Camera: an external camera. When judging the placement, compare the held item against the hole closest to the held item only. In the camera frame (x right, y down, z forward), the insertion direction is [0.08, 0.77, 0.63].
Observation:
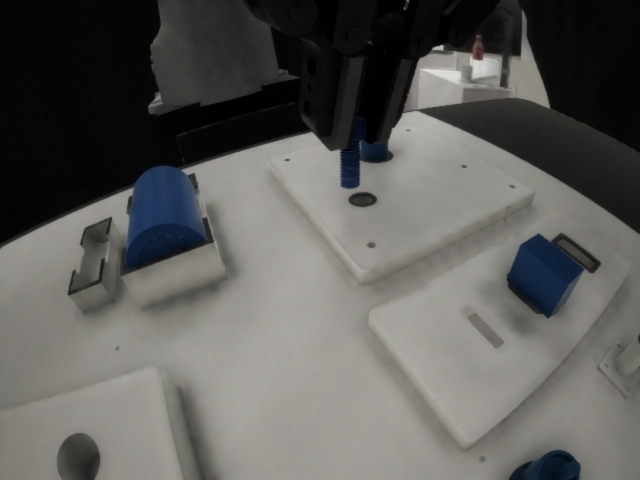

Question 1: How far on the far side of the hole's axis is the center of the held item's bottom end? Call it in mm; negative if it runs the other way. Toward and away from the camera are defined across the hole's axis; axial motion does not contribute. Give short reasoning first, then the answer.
Bottom at (350, 185), hole at (362, 199)
Gap along the axis ≈ 11.3 mm
Pushed straight in, it lands at (350, 207)
Its miss has a component of 8.5 px toward the camera
Scale that way ≈ 1.22 px/mm
Offset = 8.5 / 1.22 = 7.0 mm
=> -7.0
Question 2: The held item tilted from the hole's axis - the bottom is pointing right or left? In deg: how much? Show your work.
Bottom at (350, 185)
10 mm back along its center line: (350, 162)
If it were straight, that would be at (349, 164)
The difference has a component of 0.8 px right
At about 2.46 px/mm, that's 0.8 / 2.46 = 0.3 mm
Its rear end leans asin(0.3 / 10) = 2° that way, so its bottom points left
=> Left, 2 degrees
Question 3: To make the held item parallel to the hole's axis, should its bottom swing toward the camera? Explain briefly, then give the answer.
If it were straight, the held item would be seen about 60° from end-on
It's seen about 70° from end-on
Its rear end leans 70 - 60 = 10° away from the camera, so its bottom points toward the camera
=> No
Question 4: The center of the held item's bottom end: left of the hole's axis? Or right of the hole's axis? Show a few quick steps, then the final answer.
Bottom at (350, 185), hole at (362, 199)
Gap along the axis ≈ 11.3 mm
Pushed straight in, it lands at (350, 207)
Its miss has a component of 12.0 px left
Scale that way ≈ 2.23 px/mm
Offset = 12.0 / 2.23 = 5.4 mm
=> Left
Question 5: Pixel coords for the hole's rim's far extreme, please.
(362, 194)
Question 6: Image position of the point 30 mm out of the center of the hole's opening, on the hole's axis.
(361, 137)
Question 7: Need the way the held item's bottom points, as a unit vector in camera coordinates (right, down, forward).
[0.03, 0.87, 0.49]
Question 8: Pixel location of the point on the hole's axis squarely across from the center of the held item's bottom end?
(362, 177)
